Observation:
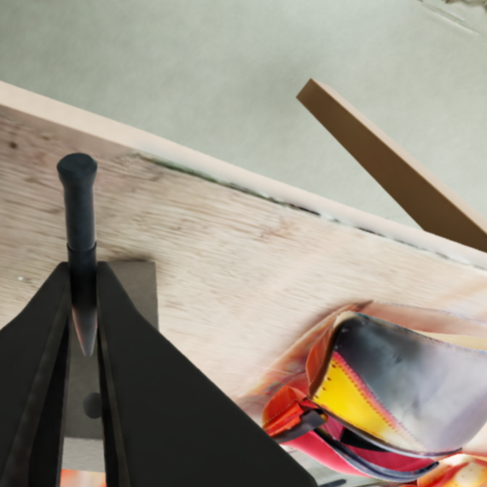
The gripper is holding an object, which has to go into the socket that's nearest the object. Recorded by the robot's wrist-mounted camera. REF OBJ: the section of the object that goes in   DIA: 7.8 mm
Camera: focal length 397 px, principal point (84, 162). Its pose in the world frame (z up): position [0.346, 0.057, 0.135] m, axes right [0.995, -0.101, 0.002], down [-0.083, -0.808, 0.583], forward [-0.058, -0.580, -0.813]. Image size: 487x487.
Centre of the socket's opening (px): (94, 405)
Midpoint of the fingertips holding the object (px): (84, 278)
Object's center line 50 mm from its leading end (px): (82, 249)
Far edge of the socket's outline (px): (92, 392)
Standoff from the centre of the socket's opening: 29.4 mm
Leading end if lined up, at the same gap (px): (86, 364)
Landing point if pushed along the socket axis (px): (95, 393)

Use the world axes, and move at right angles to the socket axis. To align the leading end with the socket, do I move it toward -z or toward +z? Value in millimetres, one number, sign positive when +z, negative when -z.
3.9

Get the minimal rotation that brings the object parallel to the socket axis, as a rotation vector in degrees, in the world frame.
[0, 0, 4]

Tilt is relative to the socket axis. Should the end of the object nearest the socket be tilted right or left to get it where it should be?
right

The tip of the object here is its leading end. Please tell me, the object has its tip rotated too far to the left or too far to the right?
Too far to the left.

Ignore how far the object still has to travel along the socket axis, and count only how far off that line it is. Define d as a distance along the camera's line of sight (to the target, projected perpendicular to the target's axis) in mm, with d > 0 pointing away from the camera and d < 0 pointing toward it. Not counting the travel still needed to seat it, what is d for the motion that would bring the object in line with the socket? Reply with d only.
-3.8

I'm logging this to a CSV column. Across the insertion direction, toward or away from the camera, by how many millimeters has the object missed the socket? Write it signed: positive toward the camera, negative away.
-3.8

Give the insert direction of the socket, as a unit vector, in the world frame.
[0.00, -1.00, 0.00]

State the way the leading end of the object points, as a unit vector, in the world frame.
[-0.07, -1.00, 0.01]
